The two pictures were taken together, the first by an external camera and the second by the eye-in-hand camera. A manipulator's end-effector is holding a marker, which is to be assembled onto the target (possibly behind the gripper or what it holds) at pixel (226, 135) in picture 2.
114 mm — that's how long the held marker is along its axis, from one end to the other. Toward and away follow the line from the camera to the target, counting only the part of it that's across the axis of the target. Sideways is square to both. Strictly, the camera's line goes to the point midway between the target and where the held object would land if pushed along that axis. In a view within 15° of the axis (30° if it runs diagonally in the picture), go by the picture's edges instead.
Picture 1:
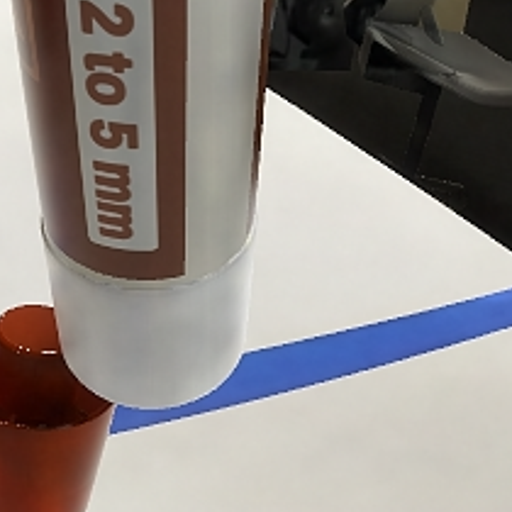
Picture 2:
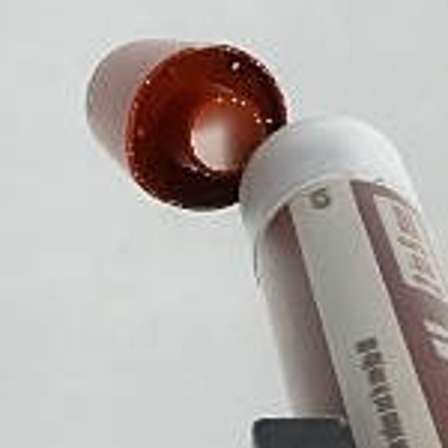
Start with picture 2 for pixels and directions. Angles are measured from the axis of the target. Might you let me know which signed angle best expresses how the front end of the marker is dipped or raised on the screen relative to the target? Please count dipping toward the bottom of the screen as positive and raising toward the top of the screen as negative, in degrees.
-18°
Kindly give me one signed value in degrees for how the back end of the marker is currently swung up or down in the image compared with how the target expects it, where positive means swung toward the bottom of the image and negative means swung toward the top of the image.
+18°
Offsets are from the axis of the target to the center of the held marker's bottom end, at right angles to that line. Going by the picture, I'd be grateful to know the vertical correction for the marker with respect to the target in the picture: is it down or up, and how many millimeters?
Up, 1.5 mm
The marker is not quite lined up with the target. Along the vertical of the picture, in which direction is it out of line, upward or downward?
Downward
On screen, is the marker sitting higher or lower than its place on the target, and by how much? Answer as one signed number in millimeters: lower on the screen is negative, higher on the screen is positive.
-1.5 mm
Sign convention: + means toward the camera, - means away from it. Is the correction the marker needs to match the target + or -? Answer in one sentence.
The correction is +.
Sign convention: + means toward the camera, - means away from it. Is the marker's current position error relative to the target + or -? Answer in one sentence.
The error is -.
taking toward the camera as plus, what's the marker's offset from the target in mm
-11.3 mm
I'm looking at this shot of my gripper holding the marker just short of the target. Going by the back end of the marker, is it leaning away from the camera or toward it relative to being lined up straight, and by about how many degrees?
Toward the camera, 8°
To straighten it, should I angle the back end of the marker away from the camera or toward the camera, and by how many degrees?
Away from the camera, 8 degrees
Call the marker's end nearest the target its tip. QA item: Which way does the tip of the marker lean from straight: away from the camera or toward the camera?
The tip leans 8° away from the camera.
